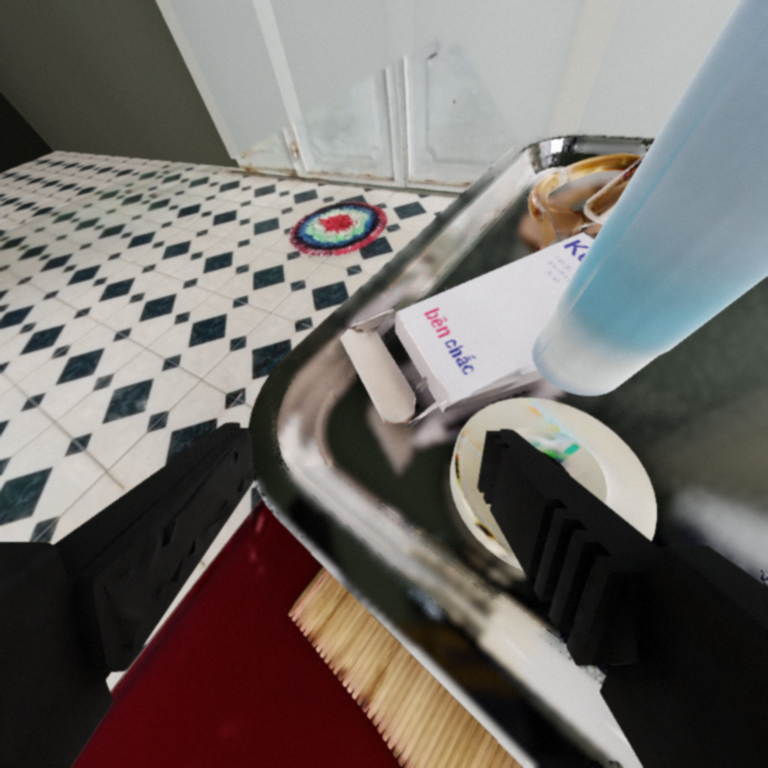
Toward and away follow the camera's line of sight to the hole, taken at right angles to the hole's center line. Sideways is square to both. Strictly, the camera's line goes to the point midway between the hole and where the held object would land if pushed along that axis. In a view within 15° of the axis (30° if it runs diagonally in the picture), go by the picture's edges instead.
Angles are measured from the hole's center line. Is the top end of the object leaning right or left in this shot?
Right.

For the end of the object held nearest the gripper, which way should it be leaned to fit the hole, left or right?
left

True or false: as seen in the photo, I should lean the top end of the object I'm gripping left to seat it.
True

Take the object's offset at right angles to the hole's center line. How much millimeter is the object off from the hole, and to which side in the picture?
12.1 mm to the left

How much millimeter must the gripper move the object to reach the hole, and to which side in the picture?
12.1 mm to the right

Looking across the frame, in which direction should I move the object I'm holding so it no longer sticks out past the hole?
To the right.

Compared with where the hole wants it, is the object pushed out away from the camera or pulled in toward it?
Pushed out
